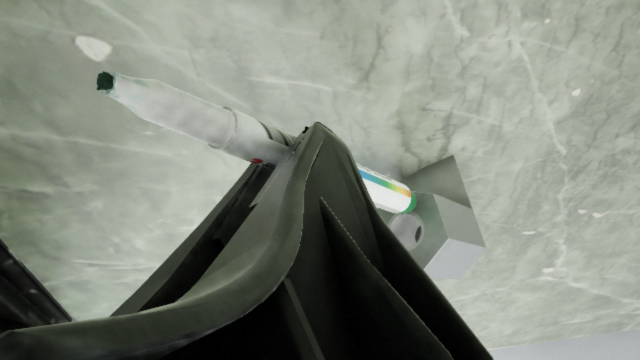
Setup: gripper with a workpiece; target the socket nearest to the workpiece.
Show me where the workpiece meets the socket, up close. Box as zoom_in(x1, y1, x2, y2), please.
zoom_in(320, 130, 470, 280)
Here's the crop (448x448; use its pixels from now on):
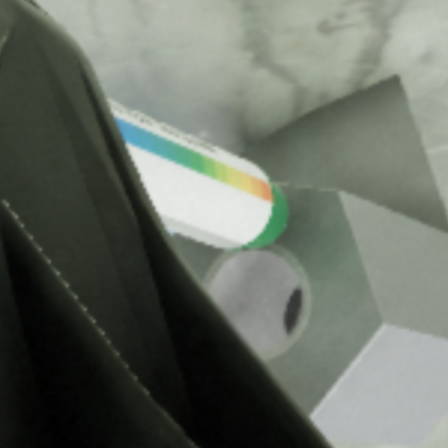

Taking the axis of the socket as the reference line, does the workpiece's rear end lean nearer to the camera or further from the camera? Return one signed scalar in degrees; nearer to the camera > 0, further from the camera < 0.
1

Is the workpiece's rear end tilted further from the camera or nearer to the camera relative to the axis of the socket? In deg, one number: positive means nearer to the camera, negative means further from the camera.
1

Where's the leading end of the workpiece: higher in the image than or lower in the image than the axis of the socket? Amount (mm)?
10 mm higher

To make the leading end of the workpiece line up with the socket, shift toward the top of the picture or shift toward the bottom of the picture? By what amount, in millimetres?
10 mm down
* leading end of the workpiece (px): (256, 213)
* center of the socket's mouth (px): (254, 300)
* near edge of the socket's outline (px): (300, 314)
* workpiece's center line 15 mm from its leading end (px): (203, 192)
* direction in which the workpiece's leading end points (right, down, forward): [0.54, 0.20, 0.82]
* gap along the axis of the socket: 2 mm
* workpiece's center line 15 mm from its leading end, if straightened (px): (200, 194)
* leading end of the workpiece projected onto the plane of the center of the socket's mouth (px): (264, 216)
